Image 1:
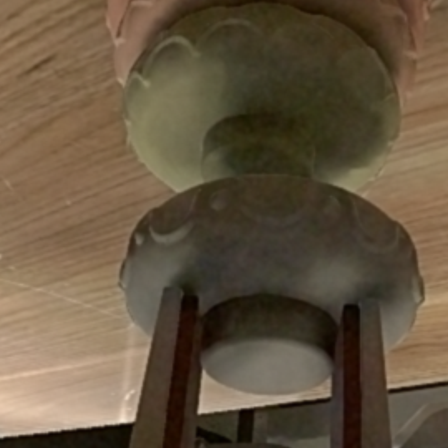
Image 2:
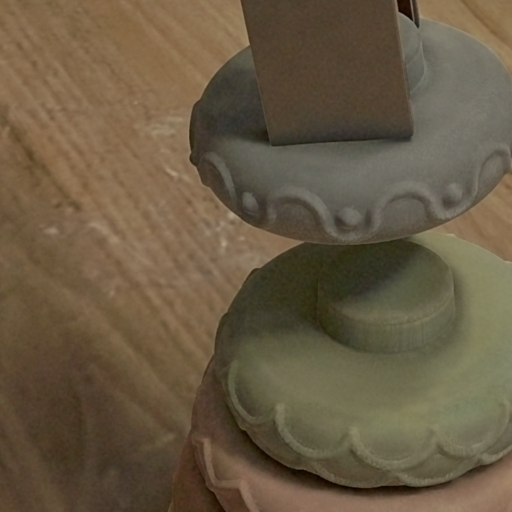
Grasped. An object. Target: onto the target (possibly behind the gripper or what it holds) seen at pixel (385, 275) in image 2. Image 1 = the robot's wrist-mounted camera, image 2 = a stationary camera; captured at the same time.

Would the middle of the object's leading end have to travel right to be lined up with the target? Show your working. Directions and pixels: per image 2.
Leading end at (360, 161), target at (385, 275)
Gap along the axis ≈ 22.6 mm
Pushed straight on, it lands at (362, 258)
Its miss has a component of 23.2 px left
Scale that way ≈ 5.23 px/mm
Offset = 23.2 / 5.23 = 4.4 mm
=> Yes
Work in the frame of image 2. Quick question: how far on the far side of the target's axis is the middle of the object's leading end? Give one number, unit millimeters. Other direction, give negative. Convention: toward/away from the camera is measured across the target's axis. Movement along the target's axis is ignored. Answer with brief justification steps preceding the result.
Image 2: leading end at (360, 161), target at (385, 275)
Image 1: leading end at (273, 255), target at (255, 179)
Let g be the gap along the axis, d the offset away from image 2's camera, and s the offset to the right in image 2
s ≈ -4.4 mm
In image 2 it looks 21.1 mm out along the axis: 0.79 g + 0.62 d + 0.01 s = 21.1
In image 1 it looks 5.0 mm across the axis (right is positive): 1.0 d + 0.09 s = 5.0
Solving: g = 22.5 mm, d = 5.4 mm
=> 5.4
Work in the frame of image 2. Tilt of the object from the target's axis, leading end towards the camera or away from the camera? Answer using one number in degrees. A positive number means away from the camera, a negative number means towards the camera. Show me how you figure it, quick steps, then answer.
If it were straight, the object would be seen about 55° from end-on
It's seen about 56° from end-on
Its back end leans 56 - 55 = 1° away from the camera, so its leading end points towards the camera
=> -1
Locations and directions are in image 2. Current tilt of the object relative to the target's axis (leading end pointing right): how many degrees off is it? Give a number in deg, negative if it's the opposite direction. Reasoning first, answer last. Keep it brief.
Leading end at (360, 161)
10 mm back along its center line: (356, 116)
If it were straight, that would be at (359, 116)
The difference has a component of 3.8 px left
At about 5.48 px/mm, that's 3.8 / 5.48 = 0.7 mm
Its back end leans asin(0.7 / 10) = 4° that way, so its leading end points right
=> 4
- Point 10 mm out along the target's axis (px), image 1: (252, 215)
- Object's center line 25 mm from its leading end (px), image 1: (267, 362)
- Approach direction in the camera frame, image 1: [0.05, -0.91, 0.42]
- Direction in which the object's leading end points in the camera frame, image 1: [0.04, -0.88, 0.48]
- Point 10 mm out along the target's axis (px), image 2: (385, 233)
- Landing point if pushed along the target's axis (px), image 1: (278, 168)
